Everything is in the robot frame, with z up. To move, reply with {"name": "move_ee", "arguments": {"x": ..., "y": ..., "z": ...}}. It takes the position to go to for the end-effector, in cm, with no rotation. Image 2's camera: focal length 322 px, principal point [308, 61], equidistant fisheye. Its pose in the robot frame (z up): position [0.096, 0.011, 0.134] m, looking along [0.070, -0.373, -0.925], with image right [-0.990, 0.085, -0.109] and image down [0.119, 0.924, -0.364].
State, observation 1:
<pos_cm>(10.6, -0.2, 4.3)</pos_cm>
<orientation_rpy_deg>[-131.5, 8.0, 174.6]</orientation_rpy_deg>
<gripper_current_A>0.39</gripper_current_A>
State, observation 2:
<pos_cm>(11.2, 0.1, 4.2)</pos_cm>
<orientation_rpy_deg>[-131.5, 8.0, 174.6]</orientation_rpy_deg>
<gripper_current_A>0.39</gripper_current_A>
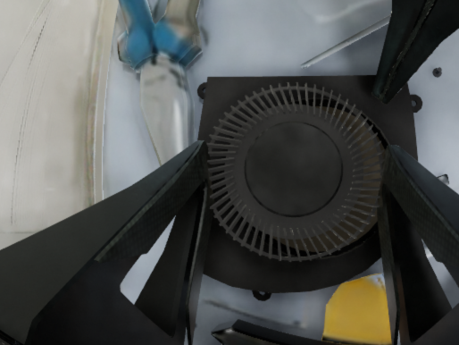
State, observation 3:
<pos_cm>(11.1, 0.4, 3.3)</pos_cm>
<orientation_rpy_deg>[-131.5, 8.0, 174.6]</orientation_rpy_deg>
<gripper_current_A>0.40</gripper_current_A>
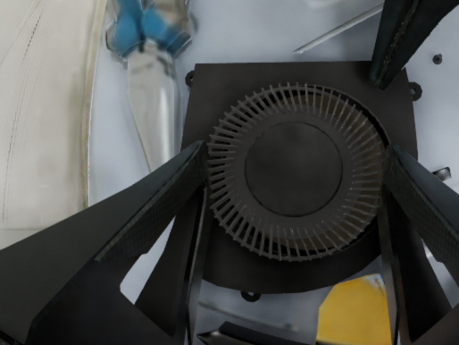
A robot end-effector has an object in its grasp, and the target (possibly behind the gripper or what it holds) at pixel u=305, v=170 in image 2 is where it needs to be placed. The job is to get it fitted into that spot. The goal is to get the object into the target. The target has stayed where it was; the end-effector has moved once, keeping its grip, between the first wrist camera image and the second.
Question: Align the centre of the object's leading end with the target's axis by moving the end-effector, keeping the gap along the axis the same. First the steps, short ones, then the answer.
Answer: Now at (11.1, 0.4, 3.3)
Move by (-0.3, 0.0, 0.0)
x: 11.1 - 0.3 = 10.8
y: 0.4 + 0.0 = 0.4
z: 3.3 + 0.0 = 3.3
So: {"name": "move_ee", "arguments": {"x": 10.8, "y": 0.4, "z": 3.3}}
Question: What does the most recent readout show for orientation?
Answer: [-131.5, 8.0, 174.6]
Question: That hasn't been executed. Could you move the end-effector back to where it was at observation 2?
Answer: {"name": "move_ee", "arguments": {"x": 11.2, "y": 0.1, "z": 4.2}}
